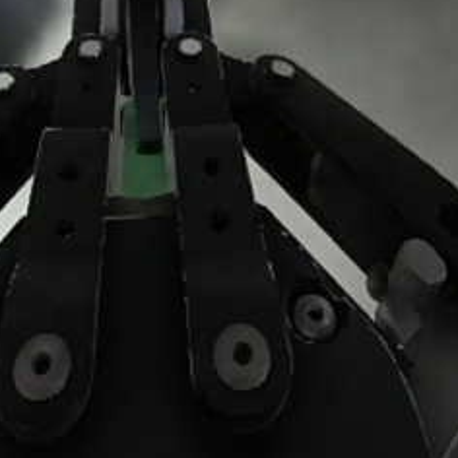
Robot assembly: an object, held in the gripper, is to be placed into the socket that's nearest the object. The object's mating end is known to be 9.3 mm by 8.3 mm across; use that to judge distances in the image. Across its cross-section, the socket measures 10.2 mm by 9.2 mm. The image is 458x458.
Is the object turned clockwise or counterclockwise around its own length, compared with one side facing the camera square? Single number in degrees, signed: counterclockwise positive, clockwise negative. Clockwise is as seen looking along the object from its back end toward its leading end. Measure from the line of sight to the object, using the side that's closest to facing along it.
-2.8
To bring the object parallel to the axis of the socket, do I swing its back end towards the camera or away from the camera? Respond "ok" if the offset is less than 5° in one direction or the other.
away
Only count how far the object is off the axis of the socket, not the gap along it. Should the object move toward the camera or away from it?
toward
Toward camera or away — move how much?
3.4 mm toward the camera.
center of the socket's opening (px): [148, 145]
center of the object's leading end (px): [148, 134]
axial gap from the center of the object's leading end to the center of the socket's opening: 1.9 mm
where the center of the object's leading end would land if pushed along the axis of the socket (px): [148, 137]
